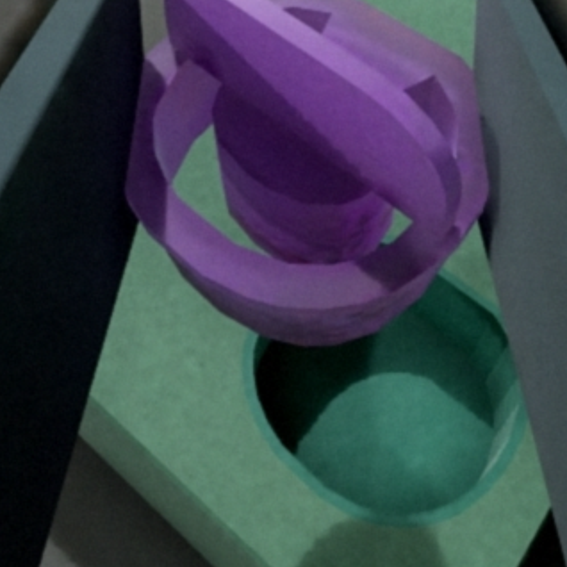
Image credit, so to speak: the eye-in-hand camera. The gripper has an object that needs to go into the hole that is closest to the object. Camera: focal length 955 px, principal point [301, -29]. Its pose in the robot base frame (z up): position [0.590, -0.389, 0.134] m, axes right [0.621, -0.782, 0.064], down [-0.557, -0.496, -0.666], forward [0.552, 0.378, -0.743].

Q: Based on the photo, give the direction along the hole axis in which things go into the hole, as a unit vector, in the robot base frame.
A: [0.00, 0.00, -1.00]
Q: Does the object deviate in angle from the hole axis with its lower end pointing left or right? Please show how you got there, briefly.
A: Lower end at [306, 195]
20 mm back along its center line: [303, 57]
If it were straight, that would be at [325, 56]
The difference has a component of 20.6 px left
At about 14.11 px/mm, that's 20.6 / 14.11 = 1.5 mm
Its back end leans asin(1.5 / 20) = 4° that way, so its lower end points right
=> Right
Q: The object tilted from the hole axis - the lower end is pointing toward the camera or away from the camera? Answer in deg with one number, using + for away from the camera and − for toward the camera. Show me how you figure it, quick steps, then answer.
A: If it were straight, the object would be seen about 29° from end-on
It's seen about 28° from end-on
Its back end leans 29 - 28 = 1° toward the camera, so its lower end points away from the camera
=> +1
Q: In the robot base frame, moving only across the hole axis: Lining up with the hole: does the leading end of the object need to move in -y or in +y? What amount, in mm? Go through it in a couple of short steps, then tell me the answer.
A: Move right ≈ 11.5 mm, along [0.39, -0.92, 0.00]
Move away from the camera ≈ 1.6 mm, along [0.92, 0.39, 0.00]
y: 11.5 × -0.92 + 1.6 × 0.39 = -10.0 mm
=> -y, 10.0 mm
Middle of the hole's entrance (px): [386, 365]
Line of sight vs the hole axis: 21°
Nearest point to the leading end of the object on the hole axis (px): [440, 215]
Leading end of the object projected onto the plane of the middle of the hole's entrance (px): [285, 349]
